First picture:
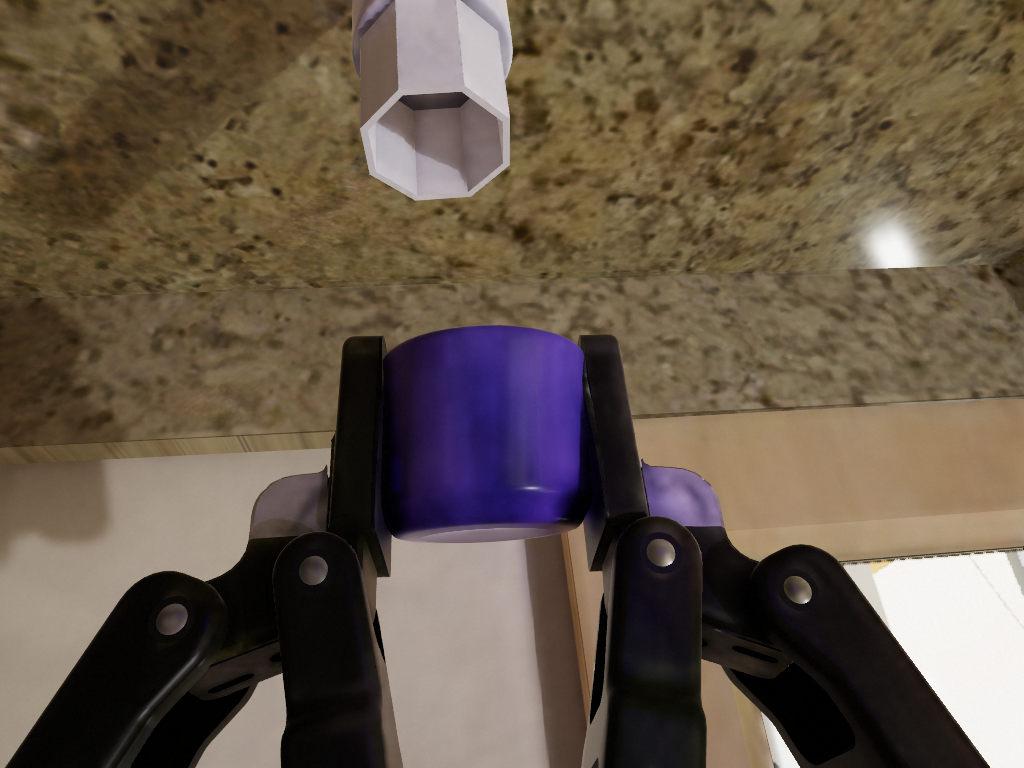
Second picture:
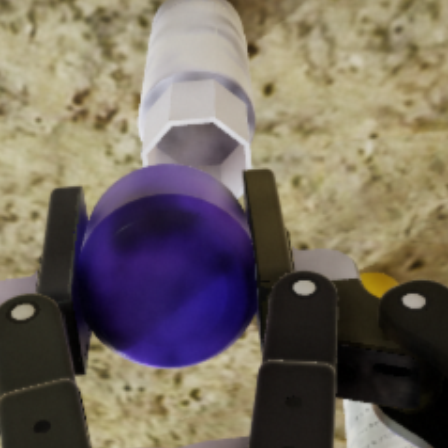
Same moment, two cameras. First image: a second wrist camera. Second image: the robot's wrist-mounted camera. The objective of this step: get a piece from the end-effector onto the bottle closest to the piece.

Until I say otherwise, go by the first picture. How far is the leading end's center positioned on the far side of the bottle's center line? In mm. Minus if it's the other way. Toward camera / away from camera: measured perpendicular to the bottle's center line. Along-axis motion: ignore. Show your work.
The first picture: leading end at (483, 357), bottle at (438, 147)
The second picture: leading end at (168, 240), bottle at (197, 168)
Let g be the gap along the axis, d the offset away from the first picture's camera, and s the offset to the right in the first picture
s ≈ 5.4 mm
In the first picture it looks 36.3 mm out along the axis: 0.68 g + 0.73 d - 0.02 s = 36.3
In the second picture it looks 16.2 mm out along the axis: 0.46 g - 0.88 d + 0.11 s = 16.2
Solving: g = 46.5 mm, d = 6.6 mm
Answer: 6.6

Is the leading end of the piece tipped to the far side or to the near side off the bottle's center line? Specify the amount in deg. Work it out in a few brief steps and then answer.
If it were straight, the piece would be seen about 58° from end-on
It's seen about 72° from end-on
Its tail end leans 72 - 58 = 14° to the far side, so its leading end points to the near side
Answer: near side, 14°

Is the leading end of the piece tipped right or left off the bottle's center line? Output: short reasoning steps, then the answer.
Leading end at (483, 357)
30 mm back along its center line: (490, 526)
If it were straight, that would be at (498, 516)
The difference has a component of 7.6 px left
At about 6.09 px/mm, that's 7.6 / 6.09 = 1.2 mm
Its tail end leans asin(1.2 / 30) = 2° that way, so its leading end points right
Answer: right

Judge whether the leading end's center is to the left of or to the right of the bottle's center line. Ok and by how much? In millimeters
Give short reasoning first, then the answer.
Leading end at (483, 357), bottle at (438, 147)
Gap along the axis ≈ 46.6 mm
Pushed straight on, it lands at (466, 169)
Its miss has a component of 26.4 px right
Scale that way ≈ 4.87 px/mm
Offset = 26.4 / 4.87 = 5.4 mm
Answer: right, 5.4 mm
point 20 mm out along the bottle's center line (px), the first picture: (443, 223)
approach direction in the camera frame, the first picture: [-0.10, -0.86, 0.49]
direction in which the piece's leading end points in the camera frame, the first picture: [-0.05, -0.96, 0.28]
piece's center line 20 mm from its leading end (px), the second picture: (166, 271)
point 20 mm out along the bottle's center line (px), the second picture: (196, 204)
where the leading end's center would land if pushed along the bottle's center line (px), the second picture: (174, 148)
